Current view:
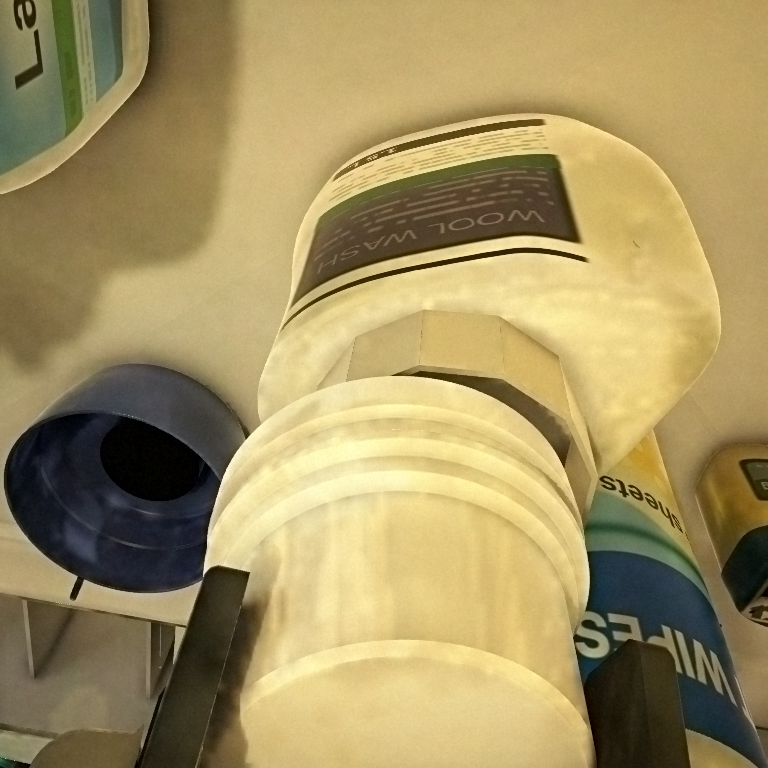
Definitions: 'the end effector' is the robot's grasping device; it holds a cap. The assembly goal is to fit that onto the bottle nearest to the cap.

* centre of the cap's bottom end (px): (394,521)
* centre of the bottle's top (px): (444,494)
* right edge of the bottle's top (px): (596,505)
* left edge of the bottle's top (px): (296,482)
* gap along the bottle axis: 6.7 mm
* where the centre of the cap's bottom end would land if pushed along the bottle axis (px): (396,501)
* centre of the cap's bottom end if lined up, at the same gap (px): (444,514)
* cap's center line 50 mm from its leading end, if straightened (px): (372,726)

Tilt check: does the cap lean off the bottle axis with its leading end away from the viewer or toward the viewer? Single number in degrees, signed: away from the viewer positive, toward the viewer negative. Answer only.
3

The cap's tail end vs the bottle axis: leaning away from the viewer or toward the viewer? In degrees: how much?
toward, 3 degrees

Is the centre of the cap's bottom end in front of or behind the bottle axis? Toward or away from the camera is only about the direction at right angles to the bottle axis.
behind

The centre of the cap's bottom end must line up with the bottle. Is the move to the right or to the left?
right

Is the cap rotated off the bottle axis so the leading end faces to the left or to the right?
left

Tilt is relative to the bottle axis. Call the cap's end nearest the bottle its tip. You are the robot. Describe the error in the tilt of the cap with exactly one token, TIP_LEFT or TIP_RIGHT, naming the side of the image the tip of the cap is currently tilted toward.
TIP_LEFT
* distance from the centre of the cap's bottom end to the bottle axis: 10.8 mm
